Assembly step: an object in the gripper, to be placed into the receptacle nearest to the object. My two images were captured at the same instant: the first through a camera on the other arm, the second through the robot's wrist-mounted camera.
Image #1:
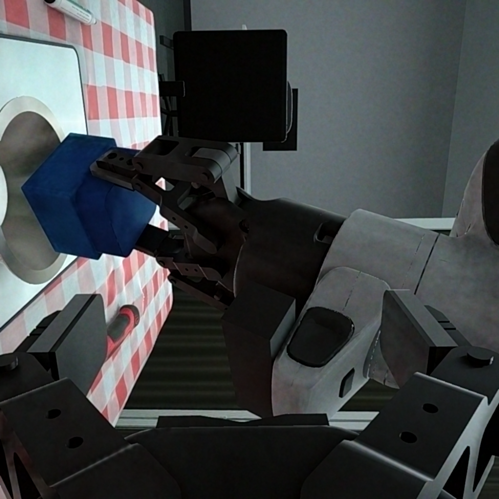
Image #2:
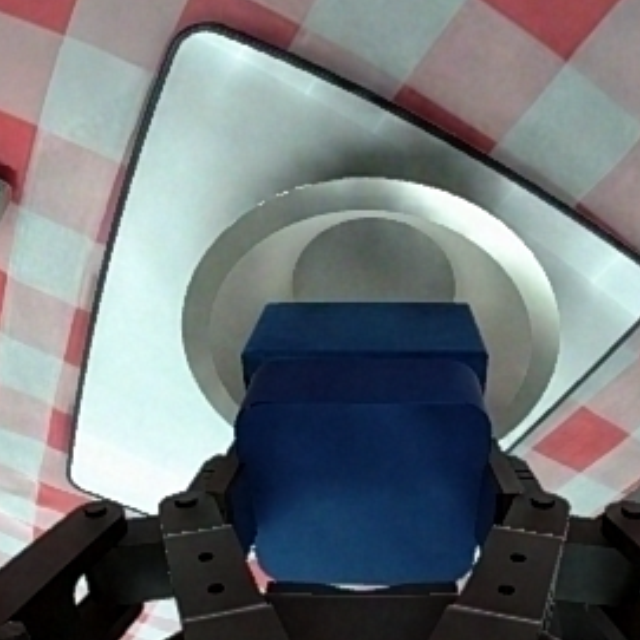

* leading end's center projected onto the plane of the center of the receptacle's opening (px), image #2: (369, 357)
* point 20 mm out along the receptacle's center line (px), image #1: (66, 192)
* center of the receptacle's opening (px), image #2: (369, 358)
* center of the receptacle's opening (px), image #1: (39, 192)
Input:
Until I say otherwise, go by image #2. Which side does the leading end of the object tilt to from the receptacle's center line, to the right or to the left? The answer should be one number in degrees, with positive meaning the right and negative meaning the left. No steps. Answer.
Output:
-1
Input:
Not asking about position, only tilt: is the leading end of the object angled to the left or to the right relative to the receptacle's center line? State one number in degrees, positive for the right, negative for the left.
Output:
-1
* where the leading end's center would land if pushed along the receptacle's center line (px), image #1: (39, 192)
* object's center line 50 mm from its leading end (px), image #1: (123, 202)
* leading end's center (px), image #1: (61, 192)
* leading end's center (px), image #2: (367, 390)
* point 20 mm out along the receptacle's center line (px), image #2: (366, 397)
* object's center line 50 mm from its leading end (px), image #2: (364, 485)
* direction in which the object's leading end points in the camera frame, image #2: [-0.01, -0.51, 0.86]
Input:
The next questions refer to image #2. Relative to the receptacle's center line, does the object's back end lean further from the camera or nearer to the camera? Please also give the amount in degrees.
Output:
nearer, 14 degrees
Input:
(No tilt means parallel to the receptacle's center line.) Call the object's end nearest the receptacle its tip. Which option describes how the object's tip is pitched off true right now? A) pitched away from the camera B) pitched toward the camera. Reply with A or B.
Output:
A
